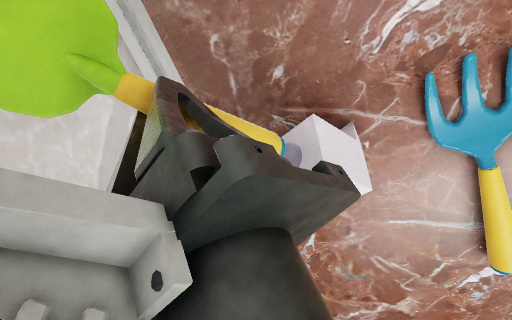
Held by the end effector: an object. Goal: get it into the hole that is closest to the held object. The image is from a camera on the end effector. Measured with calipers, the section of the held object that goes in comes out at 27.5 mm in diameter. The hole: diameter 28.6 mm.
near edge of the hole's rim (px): [299, 167]
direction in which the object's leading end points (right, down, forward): [0.75, 0.32, 0.57]

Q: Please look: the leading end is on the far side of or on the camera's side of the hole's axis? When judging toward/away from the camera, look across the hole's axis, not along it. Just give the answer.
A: far side

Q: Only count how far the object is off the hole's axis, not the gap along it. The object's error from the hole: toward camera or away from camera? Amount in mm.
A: Away from camera, 3.7 mm.
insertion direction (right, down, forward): [0.76, 0.32, 0.56]

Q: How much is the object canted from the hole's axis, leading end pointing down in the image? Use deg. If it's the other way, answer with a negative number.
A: 0
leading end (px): [272, 154]
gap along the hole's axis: 10.8 mm
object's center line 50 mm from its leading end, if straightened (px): [210, 126]
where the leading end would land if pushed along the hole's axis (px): [283, 159]
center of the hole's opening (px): [286, 161]
